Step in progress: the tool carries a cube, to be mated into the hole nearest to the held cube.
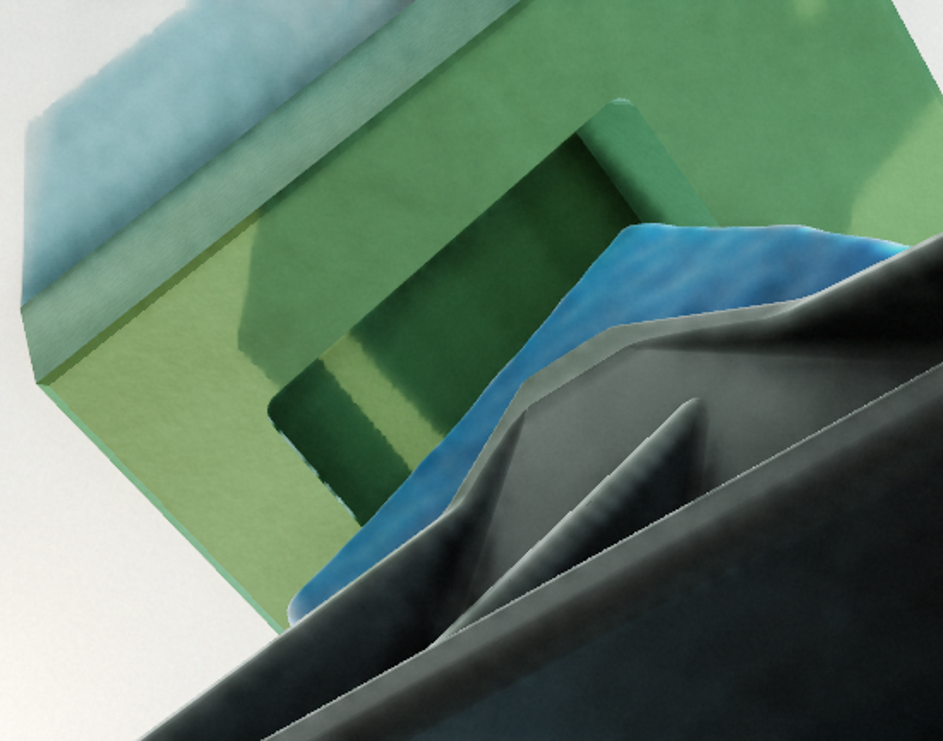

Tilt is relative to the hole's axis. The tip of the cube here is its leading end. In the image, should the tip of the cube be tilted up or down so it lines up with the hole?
up

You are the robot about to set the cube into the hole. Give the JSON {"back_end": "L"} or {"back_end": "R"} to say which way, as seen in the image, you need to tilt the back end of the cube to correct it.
{"back_end": "L"}

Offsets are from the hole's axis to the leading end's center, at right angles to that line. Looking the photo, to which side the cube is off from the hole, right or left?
Left

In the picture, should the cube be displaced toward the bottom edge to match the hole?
No

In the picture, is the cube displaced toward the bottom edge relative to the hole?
Yes

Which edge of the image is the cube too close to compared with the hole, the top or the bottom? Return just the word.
bottom

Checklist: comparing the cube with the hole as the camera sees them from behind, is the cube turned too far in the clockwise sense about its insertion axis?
No

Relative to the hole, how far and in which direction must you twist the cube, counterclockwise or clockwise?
Twist it 3.2° clockwise.

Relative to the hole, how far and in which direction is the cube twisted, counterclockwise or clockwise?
It's twisted 3.2° counterclockwise.
